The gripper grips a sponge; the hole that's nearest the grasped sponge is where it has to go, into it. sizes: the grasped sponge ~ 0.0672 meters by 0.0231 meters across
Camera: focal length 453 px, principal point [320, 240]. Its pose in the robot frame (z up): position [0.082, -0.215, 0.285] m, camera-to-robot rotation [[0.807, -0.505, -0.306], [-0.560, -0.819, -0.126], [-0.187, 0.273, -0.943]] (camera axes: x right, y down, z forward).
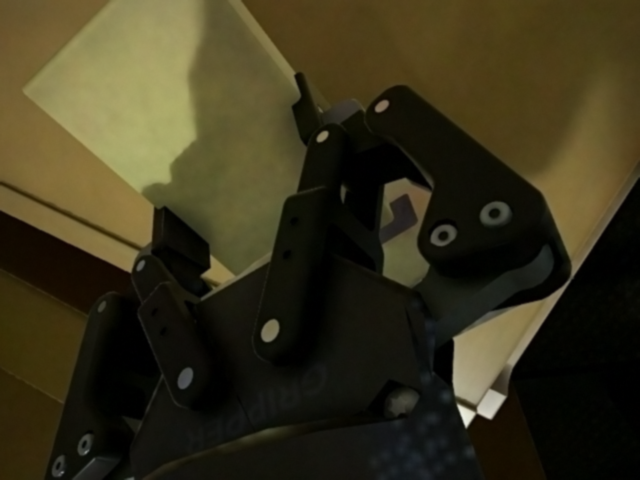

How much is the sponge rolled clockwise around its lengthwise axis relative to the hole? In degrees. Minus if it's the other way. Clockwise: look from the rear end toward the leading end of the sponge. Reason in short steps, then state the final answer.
Across its leading end, its midline runs from [264, 284] to [390, 205]
Matched to the hole, that would run from [264, 284] to [390, 205]
So it's rolled about 0°
Answer: 0
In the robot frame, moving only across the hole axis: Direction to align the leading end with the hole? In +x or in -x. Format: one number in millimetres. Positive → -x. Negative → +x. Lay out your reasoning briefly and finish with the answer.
Move right ≈ 4.2 mm, along [0.95, 0.10, -0.31]
Move away from the camera ≈ -1.5 mm, along [-0.33, 0.28, -0.90]
x: 4.2 × 0.95 + -1.5 × -0.33 = 4.5 mm
Answer: -4.5
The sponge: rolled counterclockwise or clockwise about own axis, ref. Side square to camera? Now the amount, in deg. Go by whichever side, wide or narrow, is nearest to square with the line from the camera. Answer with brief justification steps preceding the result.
Across its leading end, its midline runs from [264, 284] to [390, 205]
Square to the camera, that would run from [267, 300] to [380, 193]
So it's rolled about 21° clockwise
Answer: 21° clockwise
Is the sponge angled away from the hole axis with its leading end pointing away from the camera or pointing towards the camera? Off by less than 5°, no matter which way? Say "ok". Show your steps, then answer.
Leading end at [324, 247]
50 mm back along its center line: [246, 164]
If it were straight, that would be at [248, 157]
The difference has a component of 3.0 px towards the camera
At about 0.48 px/mm, that's 3.0 / 0.48 = 6.2 mm
Its rear end leans asin(6.2 / 50) = 7° that way, so its leading end points away from the camera
Answer: away
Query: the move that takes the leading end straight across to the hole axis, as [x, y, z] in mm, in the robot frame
[4.5, 0.0, 0.0]
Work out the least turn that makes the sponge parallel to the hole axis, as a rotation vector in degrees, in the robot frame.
[-8, 0, 0]
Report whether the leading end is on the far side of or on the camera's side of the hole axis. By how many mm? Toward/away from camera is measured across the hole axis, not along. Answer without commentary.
1.5 mm to the far side
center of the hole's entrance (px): [339, 250]
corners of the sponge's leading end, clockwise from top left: [264, 268], [385, 191], [396, 221], [263, 302]
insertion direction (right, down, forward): [0.59, 0.70, 0.40]
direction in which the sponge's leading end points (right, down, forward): [0.59, 0.63, 0.51]
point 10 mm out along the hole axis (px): [326, 234]
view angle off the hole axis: 64°
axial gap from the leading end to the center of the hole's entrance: 5.5 mm
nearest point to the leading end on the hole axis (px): [332, 241]
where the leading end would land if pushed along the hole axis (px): [331, 256]
